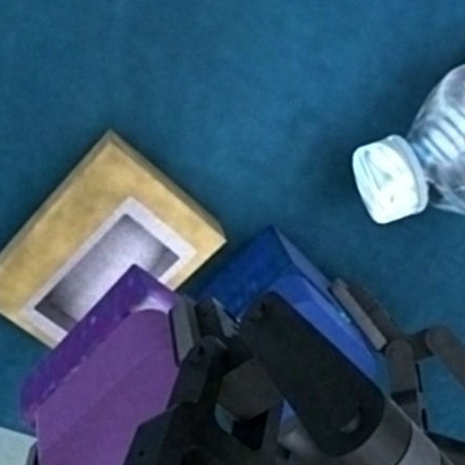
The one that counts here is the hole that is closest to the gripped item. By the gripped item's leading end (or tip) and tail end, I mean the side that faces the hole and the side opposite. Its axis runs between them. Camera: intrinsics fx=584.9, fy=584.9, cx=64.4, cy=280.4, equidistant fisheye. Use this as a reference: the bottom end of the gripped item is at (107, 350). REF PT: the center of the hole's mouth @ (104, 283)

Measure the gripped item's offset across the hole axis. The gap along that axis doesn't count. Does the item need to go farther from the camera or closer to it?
Farther from the camera, by 8.8 mm.
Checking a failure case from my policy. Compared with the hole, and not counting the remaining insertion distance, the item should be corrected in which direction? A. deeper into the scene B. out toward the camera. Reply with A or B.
A
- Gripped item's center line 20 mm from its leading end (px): (115, 386)
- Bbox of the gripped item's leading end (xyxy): [17, 262, 199, 423]
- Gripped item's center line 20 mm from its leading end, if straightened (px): (107, 388)
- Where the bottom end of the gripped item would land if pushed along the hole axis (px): (107, 266)
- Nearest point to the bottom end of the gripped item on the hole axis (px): (104, 369)
